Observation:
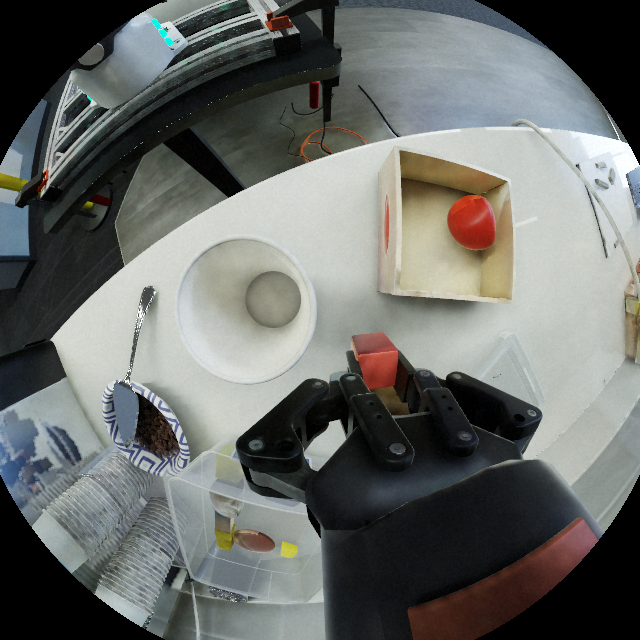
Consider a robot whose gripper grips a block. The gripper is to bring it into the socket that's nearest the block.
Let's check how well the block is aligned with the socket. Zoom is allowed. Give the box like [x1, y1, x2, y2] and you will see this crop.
[230, 230, 450, 450]
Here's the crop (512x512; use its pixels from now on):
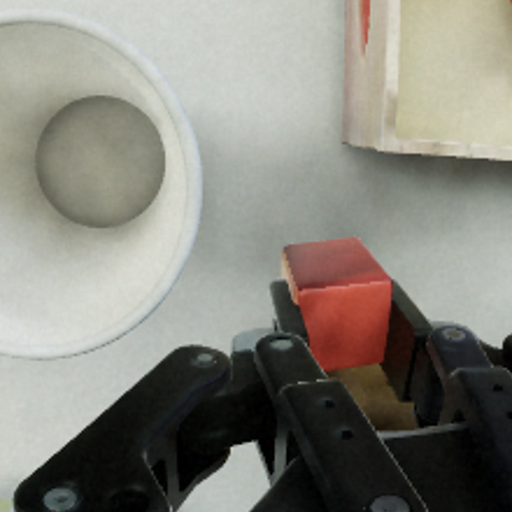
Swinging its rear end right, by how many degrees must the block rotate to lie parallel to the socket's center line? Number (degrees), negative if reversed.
3
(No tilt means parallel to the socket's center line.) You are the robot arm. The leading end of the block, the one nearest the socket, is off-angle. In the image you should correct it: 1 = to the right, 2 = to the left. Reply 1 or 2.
2
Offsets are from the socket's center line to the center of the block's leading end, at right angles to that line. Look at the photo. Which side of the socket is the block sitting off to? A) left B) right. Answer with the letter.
A
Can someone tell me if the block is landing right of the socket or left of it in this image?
It's landing left of it.
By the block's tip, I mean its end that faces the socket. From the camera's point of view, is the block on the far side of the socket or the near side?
The near side
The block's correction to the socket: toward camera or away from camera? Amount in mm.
Away from camera, 11 mm.
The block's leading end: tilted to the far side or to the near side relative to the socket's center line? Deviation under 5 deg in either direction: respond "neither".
far side
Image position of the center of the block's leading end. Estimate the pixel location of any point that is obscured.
(331, 342)
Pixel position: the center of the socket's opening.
(400, 369)
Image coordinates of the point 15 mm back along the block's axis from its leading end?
(332, 298)
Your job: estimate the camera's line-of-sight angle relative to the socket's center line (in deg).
66
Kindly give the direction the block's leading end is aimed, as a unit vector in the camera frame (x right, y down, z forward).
[0.06, 0.96, 0.27]
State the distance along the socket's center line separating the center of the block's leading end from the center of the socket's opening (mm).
11
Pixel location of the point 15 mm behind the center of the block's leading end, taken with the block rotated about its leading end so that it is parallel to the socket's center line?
(335, 296)
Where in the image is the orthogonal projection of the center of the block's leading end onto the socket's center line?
(404, 337)
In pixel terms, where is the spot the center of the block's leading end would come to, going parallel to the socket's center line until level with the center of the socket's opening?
(327, 375)
